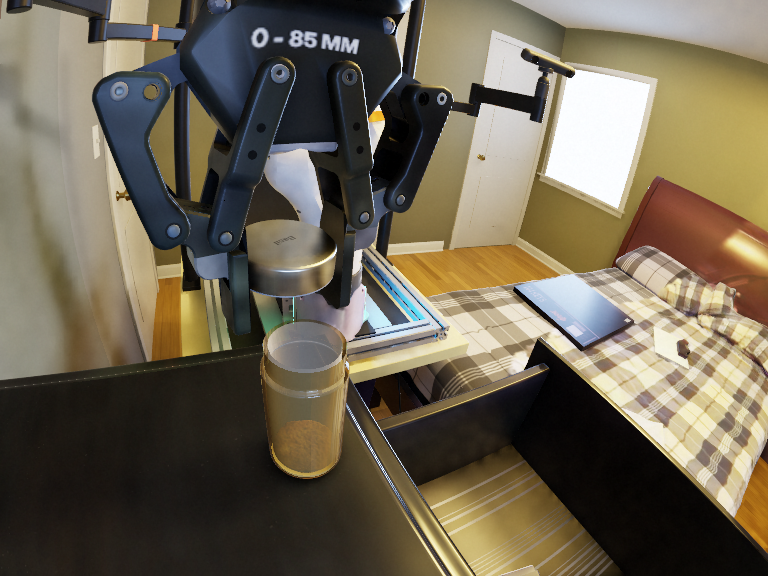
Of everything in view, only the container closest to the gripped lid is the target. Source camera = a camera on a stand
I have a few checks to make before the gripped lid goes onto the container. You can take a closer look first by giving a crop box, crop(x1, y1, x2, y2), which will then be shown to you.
crop(170, 170, 440, 440)
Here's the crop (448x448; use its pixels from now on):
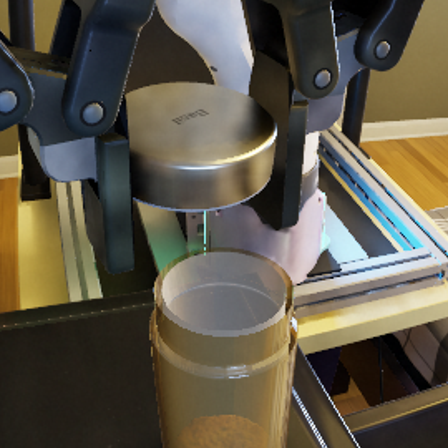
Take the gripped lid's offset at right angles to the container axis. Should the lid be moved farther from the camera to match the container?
No
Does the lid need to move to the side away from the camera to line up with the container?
No
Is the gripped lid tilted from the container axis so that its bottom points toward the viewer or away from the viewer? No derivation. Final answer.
Away
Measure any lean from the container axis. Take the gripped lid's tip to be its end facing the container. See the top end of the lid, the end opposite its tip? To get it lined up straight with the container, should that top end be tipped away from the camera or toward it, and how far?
Away from the camera, 4 degrees.
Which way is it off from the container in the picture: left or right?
Left
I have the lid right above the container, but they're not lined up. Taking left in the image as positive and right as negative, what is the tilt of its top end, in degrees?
-2°
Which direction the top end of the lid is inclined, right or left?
It is inclined to the right.
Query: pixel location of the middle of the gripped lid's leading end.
(188, 162)
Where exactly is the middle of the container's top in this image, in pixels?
(223, 318)
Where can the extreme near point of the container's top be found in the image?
(226, 371)
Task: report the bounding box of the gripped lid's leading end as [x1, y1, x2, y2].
[103, 121, 271, 212]
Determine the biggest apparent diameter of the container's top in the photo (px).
144
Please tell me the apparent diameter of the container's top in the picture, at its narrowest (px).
96
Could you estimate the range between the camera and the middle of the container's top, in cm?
18.3 cm
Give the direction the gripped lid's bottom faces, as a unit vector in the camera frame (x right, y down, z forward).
[-0.18, 0.82, 0.54]
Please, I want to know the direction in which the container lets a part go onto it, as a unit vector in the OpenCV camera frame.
[-0.13, 0.86, 0.49]
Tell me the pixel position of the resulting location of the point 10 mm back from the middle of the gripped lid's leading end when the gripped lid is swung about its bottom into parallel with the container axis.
(188, 127)
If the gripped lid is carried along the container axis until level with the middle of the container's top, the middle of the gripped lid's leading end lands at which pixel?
(189, 295)
